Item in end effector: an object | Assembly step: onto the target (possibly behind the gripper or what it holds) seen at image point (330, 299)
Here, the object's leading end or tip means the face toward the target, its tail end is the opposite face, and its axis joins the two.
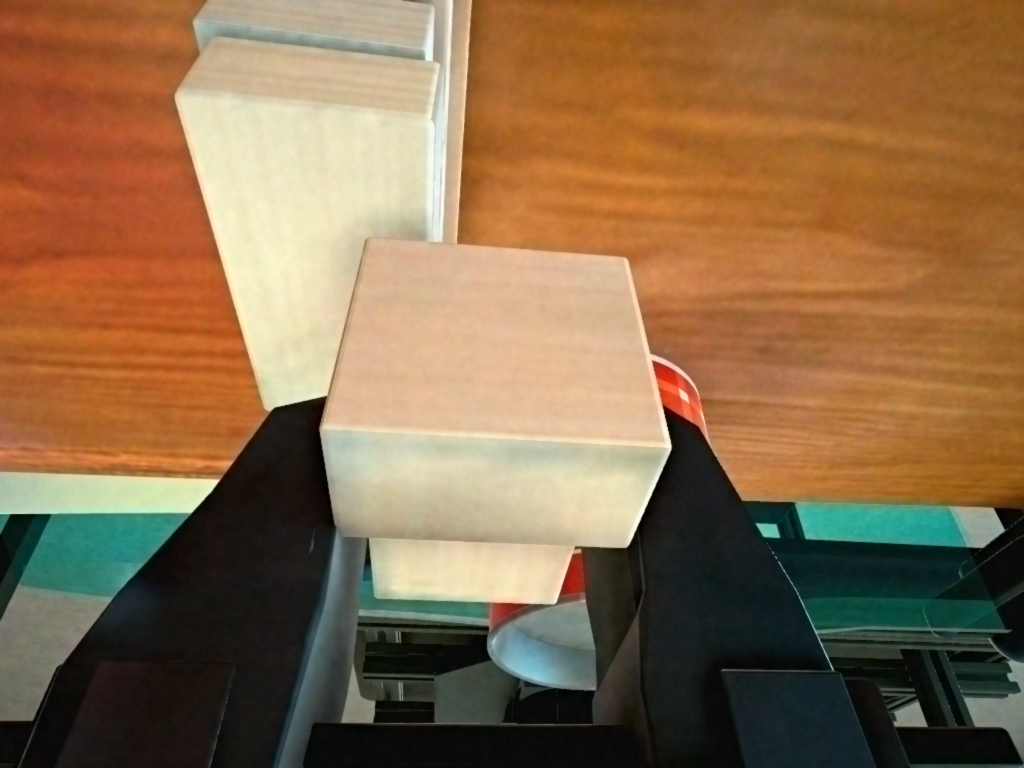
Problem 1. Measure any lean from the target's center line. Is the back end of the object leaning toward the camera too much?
Yes
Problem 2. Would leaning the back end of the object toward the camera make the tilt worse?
Yes
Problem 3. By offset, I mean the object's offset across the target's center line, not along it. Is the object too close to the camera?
No.
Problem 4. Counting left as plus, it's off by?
-23.8 mm
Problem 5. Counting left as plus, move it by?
23.8 mm
